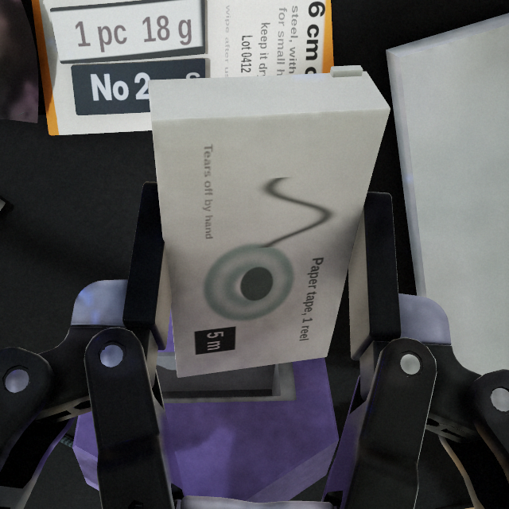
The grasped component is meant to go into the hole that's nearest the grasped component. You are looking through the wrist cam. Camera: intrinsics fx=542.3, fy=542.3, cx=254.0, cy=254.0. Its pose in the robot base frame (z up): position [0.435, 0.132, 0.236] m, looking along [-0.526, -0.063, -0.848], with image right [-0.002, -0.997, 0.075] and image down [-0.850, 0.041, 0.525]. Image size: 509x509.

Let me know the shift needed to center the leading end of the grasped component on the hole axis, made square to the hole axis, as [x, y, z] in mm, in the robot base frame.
[1.0, 13.6, -1.6]

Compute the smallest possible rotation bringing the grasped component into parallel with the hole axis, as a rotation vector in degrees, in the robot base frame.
[0, 1, 0]

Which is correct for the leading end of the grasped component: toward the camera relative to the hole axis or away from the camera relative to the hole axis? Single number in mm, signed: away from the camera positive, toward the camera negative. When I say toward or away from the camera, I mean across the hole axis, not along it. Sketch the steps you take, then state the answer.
Leading end at (249, 347), hole at (208, 375)
Gap along the axis ≈ 19.2 mm
Pushed straight in, it lands at (247, 378)
Its miss has a component of 1.9 px toward the camera
Scale that way ≈ 2.45 px/mm
Offset = 1.9 / 2.45 = 0.8 mm
=> -0.8

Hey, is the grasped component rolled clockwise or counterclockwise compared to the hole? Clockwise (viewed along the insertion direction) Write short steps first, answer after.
Across its leading end, its midline runs from (175, 357) to (320, 337)
Matched to the hole, that would run from (174, 349) to (322, 346)
So it's rolled about 8° counterclockwise
=> Counterclockwise

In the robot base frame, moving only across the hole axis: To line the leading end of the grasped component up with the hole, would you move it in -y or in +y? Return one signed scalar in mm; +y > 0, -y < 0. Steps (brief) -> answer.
Move right ≈ -13.7 mm, along [-0.06, -1.00, 0.06]
Move away from the camera ≈ 0.8 mm, along [0.23, -0.07, -0.97]
y: -13.7 × -1.0 + 0.8 × -0.07 = 13.6 mm
=> 13.6

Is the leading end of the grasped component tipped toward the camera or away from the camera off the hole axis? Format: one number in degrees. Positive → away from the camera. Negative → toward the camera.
1

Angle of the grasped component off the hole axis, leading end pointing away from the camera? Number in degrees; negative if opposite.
1

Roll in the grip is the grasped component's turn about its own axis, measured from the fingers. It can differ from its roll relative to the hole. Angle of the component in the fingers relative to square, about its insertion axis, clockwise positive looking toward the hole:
-13°

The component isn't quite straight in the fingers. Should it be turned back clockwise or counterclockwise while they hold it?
It should be turned back clockwise, 13 degrees.

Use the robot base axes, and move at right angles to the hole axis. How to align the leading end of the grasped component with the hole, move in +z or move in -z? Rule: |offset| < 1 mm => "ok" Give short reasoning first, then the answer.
Move right ≈ -13.7 mm, along [-0.06, -1.00, 0.06]
Move away from the camera ≈ 0.8 mm, along [0.23, -0.07, -0.97]
z: -13.7 × 0.06 + 0.8 × -0.97 = -1.6 mm
=> -z
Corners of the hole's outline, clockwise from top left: (138, 356), (277, 354), (281, 396), (133, 399)
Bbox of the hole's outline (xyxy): [133, 354, 281, 399]
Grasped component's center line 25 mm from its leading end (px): (253, 299)
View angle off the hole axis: 32 degrees
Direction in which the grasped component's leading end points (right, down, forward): [-0.05, 0.69, 0.72]
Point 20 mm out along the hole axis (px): (208, 342)
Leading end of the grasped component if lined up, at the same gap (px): (208, 344)
